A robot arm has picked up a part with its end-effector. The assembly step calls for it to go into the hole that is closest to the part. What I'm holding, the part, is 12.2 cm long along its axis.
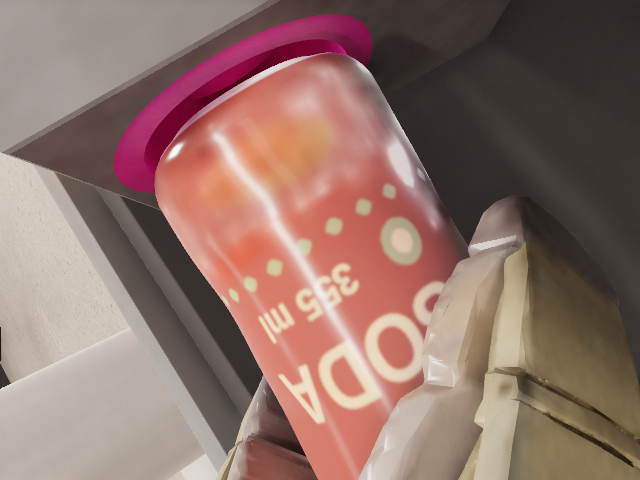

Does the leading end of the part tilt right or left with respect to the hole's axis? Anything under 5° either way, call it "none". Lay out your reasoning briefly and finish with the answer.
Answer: Leading end at (252,118)
50 mm back along its center line: (347,275)
If it were straight, that would be at (342,277)
The difference has a component of 4.9 px right
At about 3.78 px/mm, that's 4.9 / 3.78 = 1.3 mm
Its tail end leans asin(1.3 / 50) = 1° that way, so its leading end points left
Final answer: none

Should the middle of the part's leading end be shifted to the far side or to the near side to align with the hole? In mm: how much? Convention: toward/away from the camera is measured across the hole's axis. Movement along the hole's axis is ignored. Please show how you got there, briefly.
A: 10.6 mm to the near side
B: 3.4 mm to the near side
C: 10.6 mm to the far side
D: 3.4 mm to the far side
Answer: Leading end at (252,118), hole at (251,119)
Gap along the axis ≈ 4.1 mm
Pushed straight in, it lands at (245,105)
Its miss has a component of 14.9 px to the near side
Scale that way ≈ 1.41 px/mm
Offset = 14.9 / 1.41 = 10.6 mm
Final answer: C
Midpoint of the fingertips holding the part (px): (406,296)
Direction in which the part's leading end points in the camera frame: [-0.52, -0.85, 0.08]
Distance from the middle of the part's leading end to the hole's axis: 10.6 mm
